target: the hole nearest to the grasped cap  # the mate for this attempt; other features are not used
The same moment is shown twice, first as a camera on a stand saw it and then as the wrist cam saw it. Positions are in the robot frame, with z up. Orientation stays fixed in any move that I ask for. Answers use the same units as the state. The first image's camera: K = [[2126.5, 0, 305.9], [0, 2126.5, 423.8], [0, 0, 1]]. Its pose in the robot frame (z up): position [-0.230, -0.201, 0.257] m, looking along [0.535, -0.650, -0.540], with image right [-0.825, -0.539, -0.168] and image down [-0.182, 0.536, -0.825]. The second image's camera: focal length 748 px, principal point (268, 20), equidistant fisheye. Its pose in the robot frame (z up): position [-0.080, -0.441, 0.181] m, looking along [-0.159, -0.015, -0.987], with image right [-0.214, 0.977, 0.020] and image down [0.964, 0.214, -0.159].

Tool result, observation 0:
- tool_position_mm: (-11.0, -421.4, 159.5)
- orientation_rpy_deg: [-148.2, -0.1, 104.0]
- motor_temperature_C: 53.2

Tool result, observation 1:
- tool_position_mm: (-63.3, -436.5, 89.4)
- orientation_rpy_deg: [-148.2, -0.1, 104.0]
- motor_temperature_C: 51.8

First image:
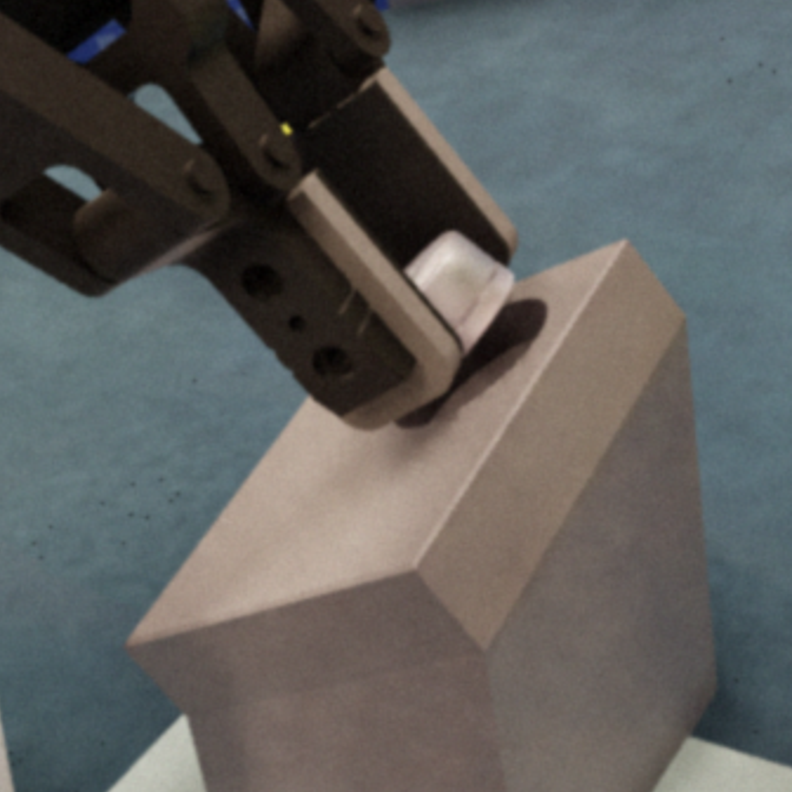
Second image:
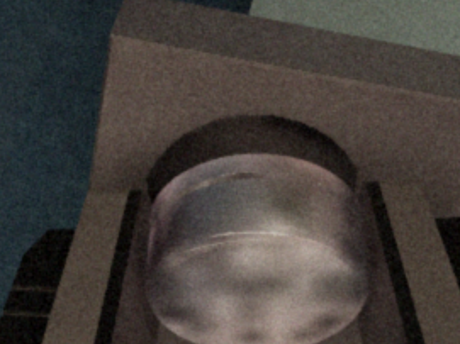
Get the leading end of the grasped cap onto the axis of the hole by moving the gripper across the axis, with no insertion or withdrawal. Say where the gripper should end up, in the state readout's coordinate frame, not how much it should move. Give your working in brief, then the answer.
Now at (-63.3, -436.5, 89.4)
Move by (0.5, -0.1, -0.3)
x: -63.3 + 0.5 = -62.8
y: -436.5 - 0.1 = -436.6
z: 89.4 - 0.3 = 89.1
Answer: (-62.8, -436.6, 89.1)
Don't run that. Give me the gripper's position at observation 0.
(-11.0, -421.4, 159.5)
